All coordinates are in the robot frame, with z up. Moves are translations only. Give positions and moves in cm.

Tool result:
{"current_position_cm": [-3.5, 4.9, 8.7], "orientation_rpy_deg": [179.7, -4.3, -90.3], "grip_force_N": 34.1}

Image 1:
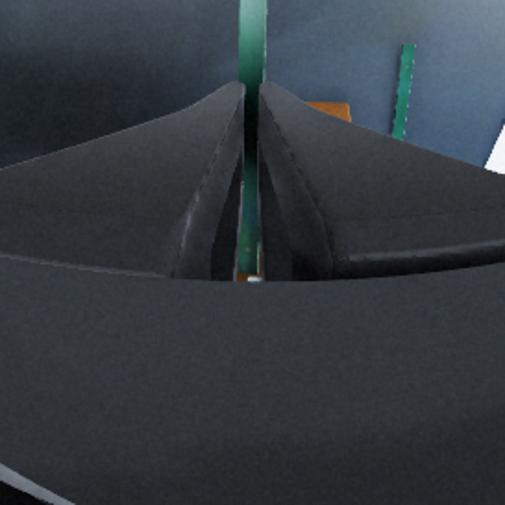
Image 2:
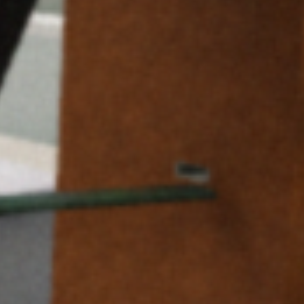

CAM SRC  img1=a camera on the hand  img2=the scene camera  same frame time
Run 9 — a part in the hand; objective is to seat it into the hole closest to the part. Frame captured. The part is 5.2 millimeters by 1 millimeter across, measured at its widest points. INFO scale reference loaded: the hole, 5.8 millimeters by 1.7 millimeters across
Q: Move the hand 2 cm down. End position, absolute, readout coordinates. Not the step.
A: [-3.5, 4.9, 6.7]
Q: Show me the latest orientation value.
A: [179.7, -4.3, -90.3]
